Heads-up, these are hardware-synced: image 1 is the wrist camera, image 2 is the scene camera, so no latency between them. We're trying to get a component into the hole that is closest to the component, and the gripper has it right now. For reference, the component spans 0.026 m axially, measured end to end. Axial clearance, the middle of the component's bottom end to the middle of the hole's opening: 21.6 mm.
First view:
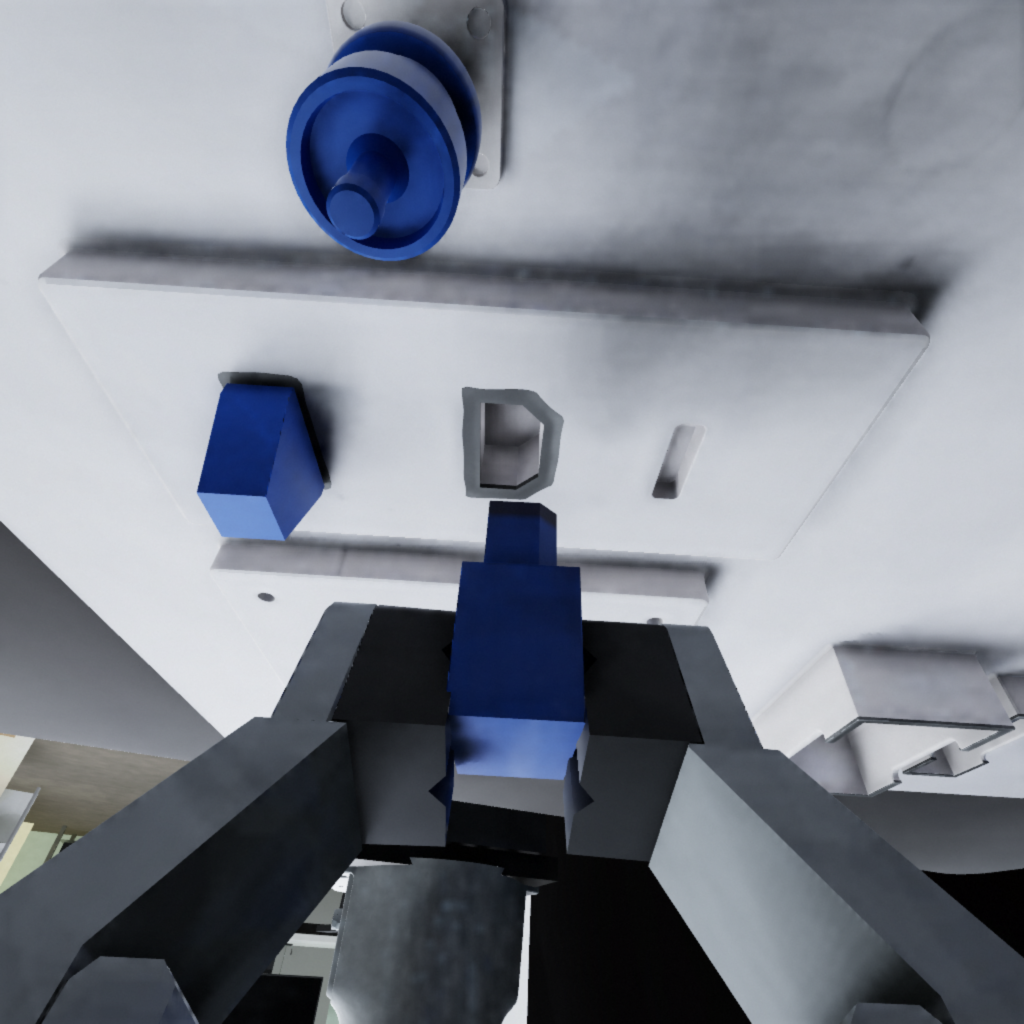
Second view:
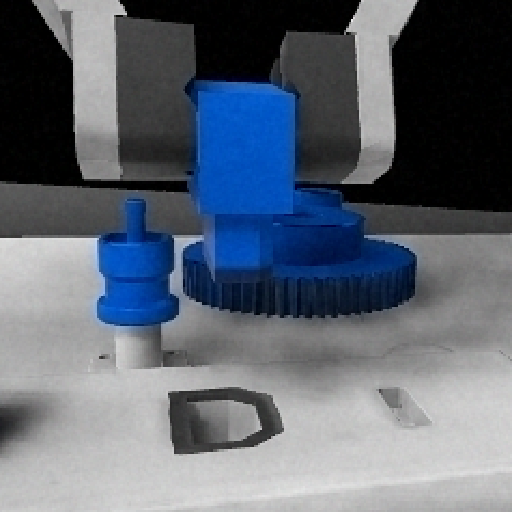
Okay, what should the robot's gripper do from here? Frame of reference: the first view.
Tilt the component's tail end 2° toward the camera, pivoting on its leading end. Shift the component 2.3 mm left and 4.1 mm away from the camera. Then guide it straight in.
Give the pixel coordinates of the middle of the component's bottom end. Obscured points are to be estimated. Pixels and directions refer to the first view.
(521, 542)
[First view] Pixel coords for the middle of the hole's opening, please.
(510, 450)
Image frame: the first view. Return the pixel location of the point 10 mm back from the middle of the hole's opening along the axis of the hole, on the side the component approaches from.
(507, 496)
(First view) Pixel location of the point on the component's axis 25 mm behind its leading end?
(512, 742)
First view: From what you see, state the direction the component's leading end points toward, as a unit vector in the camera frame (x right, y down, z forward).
[0.05, -0.78, 0.62]
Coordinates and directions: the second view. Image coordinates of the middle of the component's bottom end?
(237, 267)
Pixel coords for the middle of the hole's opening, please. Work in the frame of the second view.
(224, 416)
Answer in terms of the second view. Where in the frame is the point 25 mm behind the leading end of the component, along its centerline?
(237, 94)
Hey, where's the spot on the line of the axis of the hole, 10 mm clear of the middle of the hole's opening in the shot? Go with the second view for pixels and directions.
(224, 351)
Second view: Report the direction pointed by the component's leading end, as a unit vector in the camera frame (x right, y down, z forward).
[-0.07, 0.96, 0.27]
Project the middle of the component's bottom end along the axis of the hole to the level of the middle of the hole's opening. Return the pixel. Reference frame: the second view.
(237, 405)
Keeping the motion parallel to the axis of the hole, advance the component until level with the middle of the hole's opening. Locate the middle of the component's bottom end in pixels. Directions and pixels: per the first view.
(526, 432)
